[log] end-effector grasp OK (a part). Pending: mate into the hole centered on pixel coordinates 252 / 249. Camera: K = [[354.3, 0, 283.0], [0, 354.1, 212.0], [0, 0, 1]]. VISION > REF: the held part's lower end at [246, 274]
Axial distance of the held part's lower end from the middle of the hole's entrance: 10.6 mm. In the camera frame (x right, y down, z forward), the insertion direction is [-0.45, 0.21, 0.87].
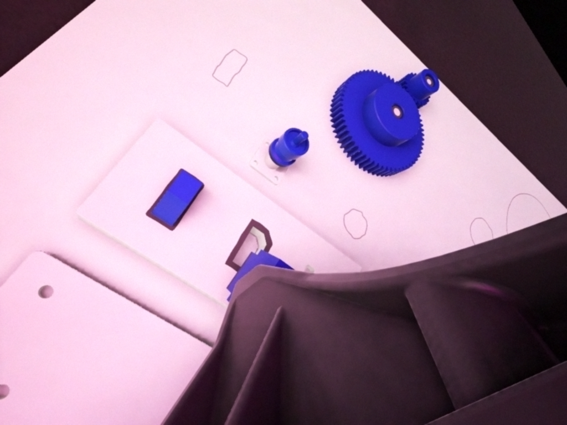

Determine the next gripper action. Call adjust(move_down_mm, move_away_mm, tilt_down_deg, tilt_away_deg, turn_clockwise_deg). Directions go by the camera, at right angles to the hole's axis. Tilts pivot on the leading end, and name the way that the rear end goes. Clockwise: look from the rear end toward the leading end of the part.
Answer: adjust(-9.4, 9.2, -17, 5, 0)
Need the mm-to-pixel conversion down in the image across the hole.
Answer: 2.4
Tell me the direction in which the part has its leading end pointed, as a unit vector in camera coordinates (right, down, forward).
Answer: [-0.43, -0.10, 0.90]
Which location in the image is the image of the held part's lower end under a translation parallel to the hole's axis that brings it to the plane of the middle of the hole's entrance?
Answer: [237, 276]
